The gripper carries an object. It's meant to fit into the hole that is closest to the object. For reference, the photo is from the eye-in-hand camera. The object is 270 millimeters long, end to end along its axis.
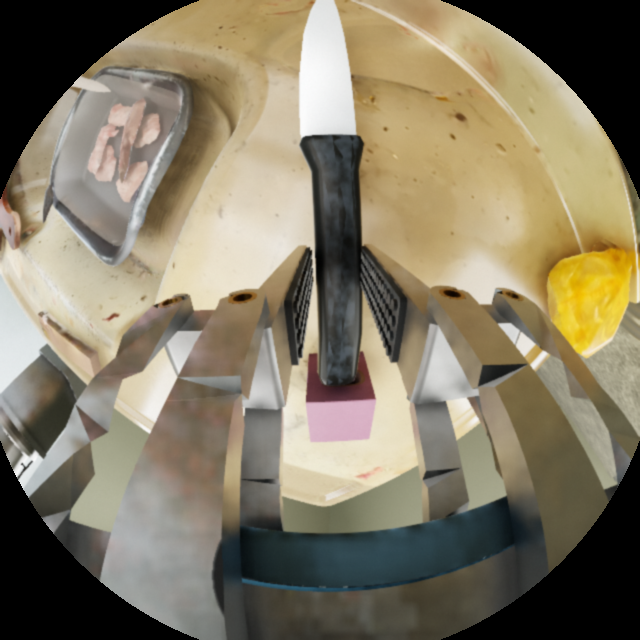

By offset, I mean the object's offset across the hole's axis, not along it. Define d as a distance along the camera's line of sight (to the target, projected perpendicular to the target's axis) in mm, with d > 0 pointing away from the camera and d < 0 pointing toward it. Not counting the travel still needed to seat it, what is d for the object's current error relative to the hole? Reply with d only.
-8.2
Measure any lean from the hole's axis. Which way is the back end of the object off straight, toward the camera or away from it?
Toward the camera, by 2°.
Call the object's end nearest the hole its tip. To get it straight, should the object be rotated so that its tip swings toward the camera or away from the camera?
Toward the camera
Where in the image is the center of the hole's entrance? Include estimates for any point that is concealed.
(342, 377)
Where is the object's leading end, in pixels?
(337, 381)
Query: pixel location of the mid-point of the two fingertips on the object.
(335, 264)
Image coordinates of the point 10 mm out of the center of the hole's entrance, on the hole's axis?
(342, 367)
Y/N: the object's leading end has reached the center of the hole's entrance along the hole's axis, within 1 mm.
no
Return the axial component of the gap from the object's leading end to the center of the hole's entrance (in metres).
0.0034
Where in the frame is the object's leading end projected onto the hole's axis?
(342, 374)
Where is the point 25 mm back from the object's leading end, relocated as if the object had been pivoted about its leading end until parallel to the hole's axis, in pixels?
(337, 352)
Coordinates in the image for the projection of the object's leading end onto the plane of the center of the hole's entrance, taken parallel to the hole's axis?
(337, 385)
